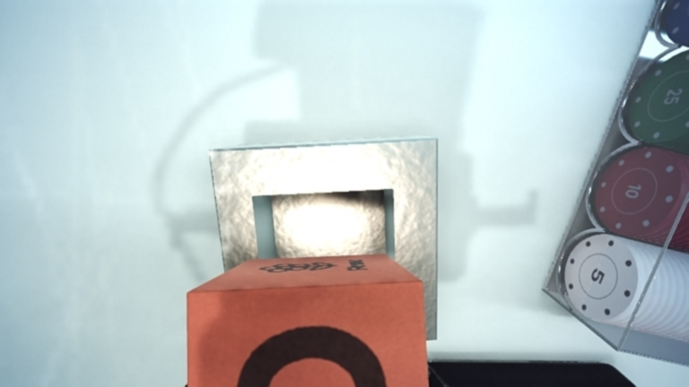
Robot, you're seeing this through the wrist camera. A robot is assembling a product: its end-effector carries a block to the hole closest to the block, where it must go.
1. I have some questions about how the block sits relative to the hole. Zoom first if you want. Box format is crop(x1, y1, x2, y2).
crop(110, 17, 480, 387)
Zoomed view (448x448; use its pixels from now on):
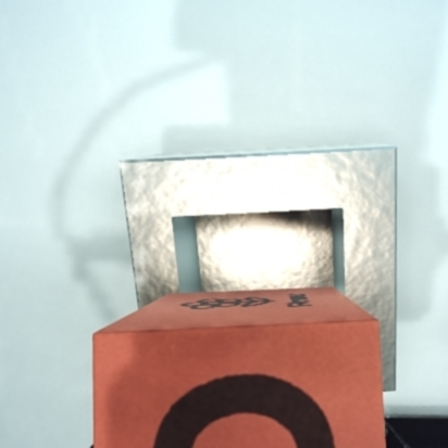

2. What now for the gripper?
Tilt the block's back end 15 degrees away from the viewer, pivoting on its leading end. Shift the block 21 mm toward the viewer. Then push it straight in.
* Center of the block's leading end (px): [254, 373]
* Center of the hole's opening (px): [262, 291]
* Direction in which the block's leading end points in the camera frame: [-0.03, 0.07, 1.00]
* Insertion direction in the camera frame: [0.00, -0.20, 0.98]
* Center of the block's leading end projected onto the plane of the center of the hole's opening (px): [256, 351]
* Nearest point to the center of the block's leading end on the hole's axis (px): [260, 307]
